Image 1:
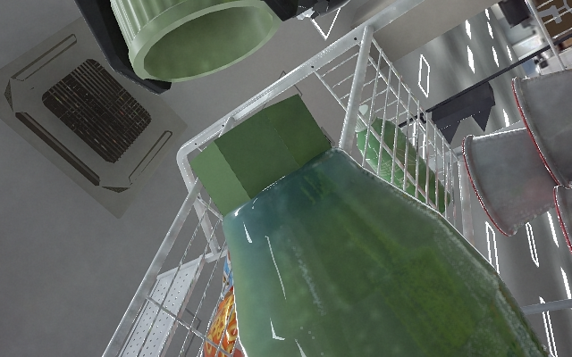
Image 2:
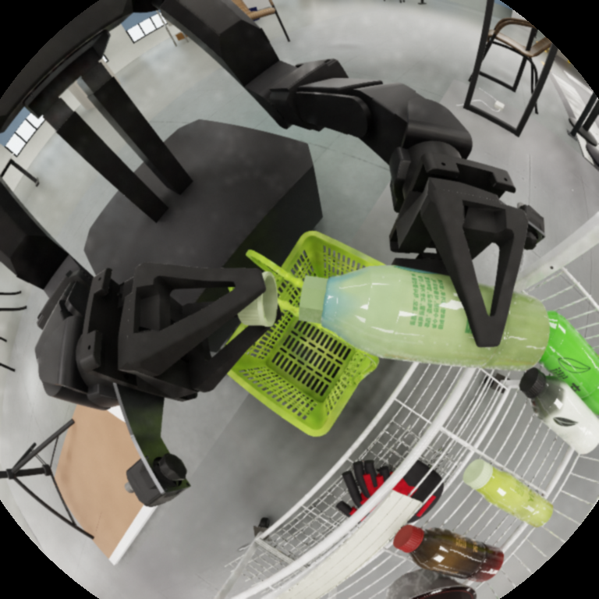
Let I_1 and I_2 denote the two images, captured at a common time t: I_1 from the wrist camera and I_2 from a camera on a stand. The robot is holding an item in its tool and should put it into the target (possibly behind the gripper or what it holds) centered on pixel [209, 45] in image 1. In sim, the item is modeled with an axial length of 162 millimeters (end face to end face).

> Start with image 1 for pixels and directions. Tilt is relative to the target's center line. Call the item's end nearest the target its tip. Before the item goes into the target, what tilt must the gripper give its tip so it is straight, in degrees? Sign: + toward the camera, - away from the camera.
-3.8°
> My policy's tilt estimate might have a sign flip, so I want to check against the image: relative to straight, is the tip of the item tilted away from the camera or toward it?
The tip is tilted toward the camera.
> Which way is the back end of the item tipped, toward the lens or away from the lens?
Away from the lens
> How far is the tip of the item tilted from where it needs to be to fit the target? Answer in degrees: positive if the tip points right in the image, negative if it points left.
-9.4°
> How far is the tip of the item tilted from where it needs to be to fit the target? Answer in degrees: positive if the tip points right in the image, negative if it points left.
-9.4°
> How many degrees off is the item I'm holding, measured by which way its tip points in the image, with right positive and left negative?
-9.4°
